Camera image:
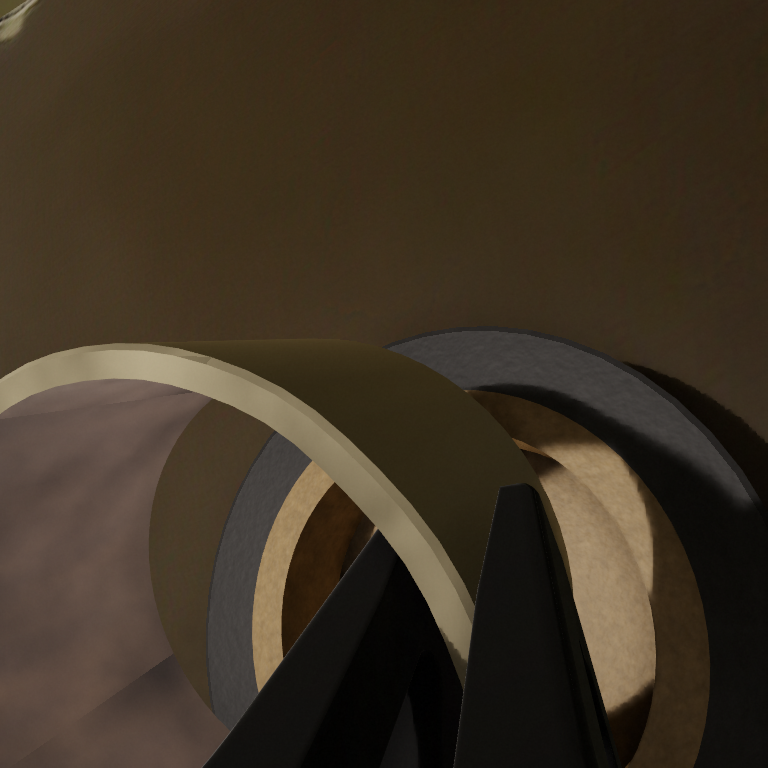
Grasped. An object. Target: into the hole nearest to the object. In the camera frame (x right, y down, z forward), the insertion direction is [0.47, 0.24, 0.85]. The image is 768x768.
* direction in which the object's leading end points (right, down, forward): [0.36, -0.08, 0.93]
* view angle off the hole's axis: 23.7°
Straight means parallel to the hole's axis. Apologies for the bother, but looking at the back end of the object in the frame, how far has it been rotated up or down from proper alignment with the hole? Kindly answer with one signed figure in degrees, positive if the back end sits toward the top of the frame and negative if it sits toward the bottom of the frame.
-19.7°
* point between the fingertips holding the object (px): (479, 522)
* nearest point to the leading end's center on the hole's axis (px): (345, 638)
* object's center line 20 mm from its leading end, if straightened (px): (252, 580)
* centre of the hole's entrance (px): (442, 623)
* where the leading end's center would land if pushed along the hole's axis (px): (423, 577)
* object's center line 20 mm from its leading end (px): (265, 626)
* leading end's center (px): (325, 579)
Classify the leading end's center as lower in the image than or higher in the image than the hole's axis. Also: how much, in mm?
10.0 mm higher
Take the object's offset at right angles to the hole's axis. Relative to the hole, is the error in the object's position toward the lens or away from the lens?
Away from the lens
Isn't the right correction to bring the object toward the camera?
Yes
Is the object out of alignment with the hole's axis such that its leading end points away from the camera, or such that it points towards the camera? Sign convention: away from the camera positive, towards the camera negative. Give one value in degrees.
4.0
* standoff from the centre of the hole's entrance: 41.1 mm
